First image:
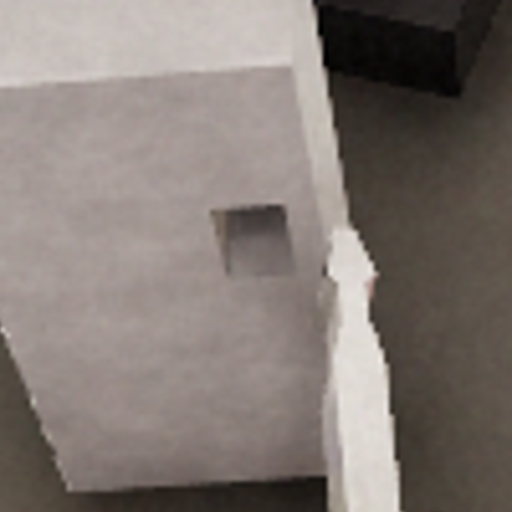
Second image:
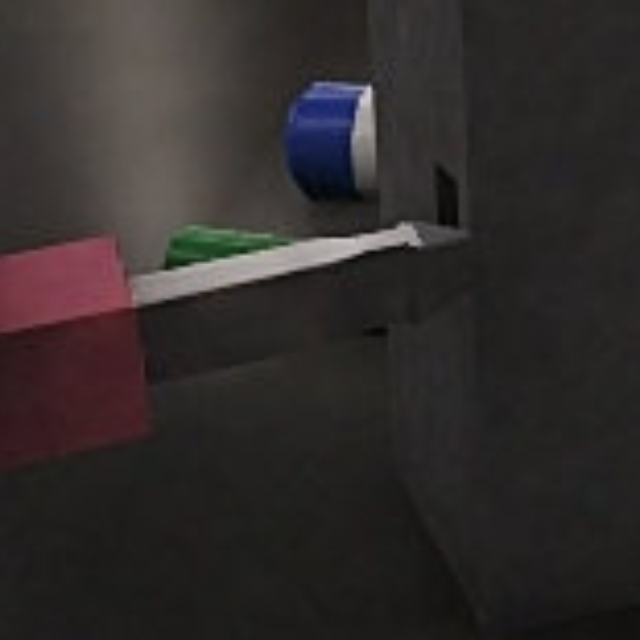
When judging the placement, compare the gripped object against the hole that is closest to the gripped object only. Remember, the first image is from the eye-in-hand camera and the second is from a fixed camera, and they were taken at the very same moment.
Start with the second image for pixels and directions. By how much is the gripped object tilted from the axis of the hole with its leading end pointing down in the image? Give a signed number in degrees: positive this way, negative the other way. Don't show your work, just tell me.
-3
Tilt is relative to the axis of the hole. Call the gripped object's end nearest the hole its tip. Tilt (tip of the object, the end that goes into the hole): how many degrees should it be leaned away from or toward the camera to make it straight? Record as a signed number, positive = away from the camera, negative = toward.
-2°
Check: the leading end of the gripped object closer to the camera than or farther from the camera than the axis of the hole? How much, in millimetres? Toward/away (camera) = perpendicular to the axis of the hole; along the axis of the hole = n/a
7.3 mm closer
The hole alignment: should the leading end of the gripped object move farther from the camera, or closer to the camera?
farther
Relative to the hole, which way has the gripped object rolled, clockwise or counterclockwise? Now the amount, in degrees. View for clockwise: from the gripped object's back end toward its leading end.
13 degrees clockwise
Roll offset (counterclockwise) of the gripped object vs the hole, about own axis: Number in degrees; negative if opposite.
-13
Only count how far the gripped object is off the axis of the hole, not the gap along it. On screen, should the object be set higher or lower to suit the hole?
higher
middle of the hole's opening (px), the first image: [254, 242]
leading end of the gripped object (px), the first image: [339, 245]
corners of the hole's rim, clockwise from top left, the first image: [209, 209], [283, 204], [298, 274], [227, 279]
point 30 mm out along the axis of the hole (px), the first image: [254, 504]
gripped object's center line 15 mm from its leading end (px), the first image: [351, 373]
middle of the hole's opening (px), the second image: [448, 223]
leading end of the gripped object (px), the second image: [470, 260]
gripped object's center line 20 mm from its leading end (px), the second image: [284, 300]
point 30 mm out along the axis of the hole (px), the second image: [175, 266]
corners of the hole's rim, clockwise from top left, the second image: [434, 159], [457, 181], [461, 287], [439, 261]
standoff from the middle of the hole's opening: 0.5 mm
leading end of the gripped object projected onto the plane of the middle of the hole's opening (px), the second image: [475, 259]
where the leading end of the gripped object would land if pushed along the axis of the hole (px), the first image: [339, 241]
